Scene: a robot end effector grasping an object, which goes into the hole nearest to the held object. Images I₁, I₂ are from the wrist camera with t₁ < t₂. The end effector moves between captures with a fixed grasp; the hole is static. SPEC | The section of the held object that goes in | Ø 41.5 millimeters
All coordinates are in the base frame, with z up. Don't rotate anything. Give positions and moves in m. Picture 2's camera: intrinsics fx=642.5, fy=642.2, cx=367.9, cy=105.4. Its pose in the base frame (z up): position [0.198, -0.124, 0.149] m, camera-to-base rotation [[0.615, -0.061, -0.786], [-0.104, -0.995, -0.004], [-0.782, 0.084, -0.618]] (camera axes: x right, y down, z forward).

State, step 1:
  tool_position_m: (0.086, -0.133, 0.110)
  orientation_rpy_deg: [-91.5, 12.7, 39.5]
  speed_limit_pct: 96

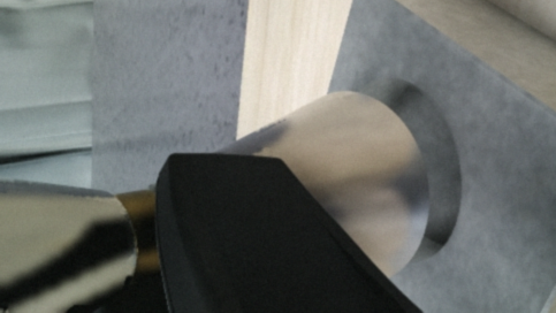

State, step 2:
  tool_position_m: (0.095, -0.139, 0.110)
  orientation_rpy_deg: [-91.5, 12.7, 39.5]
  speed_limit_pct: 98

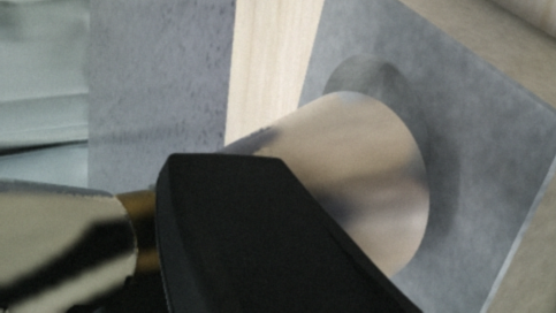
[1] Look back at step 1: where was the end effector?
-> (0.086, -0.133, 0.110)
